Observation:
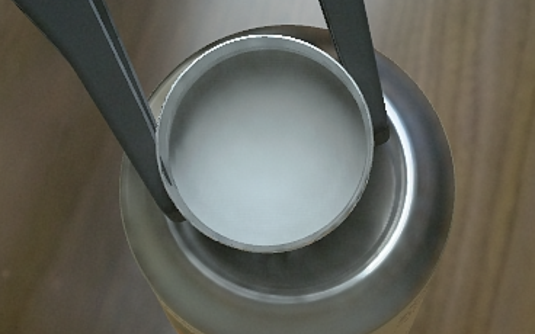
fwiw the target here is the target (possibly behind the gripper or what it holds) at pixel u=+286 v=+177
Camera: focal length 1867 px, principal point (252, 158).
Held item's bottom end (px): (268, 149)
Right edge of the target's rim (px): (403, 177)
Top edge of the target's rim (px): (286, 65)
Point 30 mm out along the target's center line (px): (284, 144)
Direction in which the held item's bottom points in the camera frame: [0.06, 0.07, 1.00]
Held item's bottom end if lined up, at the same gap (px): (285, 163)
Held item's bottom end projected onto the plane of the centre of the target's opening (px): (270, 164)
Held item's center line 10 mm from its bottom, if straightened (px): (267, 137)

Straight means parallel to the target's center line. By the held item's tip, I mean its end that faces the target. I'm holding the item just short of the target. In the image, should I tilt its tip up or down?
Down

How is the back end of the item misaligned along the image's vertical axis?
Tilted down

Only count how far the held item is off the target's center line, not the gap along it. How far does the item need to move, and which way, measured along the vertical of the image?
2.6 mm toward the bottom

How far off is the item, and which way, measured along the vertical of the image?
2.6 mm toward the top
